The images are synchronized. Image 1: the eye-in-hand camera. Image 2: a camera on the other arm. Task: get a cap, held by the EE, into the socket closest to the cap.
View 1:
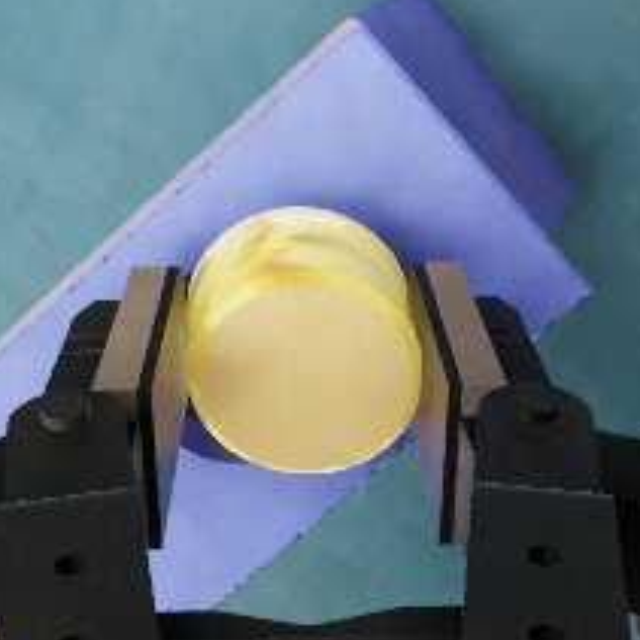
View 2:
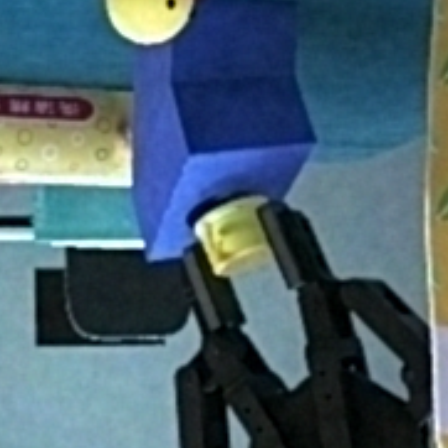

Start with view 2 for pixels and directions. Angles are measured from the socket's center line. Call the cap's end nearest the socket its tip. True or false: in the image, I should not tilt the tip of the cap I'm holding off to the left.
True
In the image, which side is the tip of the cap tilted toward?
Left
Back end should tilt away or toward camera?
toward
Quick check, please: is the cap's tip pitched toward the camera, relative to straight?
Yes
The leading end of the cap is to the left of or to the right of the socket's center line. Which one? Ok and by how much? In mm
2.9 mm right
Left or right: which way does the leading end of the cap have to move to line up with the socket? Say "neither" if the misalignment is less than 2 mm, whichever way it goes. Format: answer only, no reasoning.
Left
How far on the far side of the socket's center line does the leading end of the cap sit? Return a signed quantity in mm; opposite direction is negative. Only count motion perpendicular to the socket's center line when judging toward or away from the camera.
-14.8
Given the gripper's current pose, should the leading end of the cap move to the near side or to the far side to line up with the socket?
Far side
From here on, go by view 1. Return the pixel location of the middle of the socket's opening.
(241, 365)
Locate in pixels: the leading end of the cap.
(298, 308)
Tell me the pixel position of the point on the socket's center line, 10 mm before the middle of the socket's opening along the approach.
(238, 386)
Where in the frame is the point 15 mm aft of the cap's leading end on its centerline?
(300, 354)
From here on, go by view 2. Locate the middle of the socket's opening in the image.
(223, 210)
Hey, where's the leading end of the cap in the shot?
(230, 213)
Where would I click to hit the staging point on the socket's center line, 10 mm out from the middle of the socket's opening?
(229, 231)
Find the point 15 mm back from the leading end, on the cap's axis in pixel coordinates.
(243, 245)
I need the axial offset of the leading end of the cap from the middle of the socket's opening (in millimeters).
9.1
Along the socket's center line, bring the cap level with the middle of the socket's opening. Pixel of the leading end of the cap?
(225, 194)
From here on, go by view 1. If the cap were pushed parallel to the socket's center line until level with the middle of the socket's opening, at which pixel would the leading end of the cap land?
(297, 292)
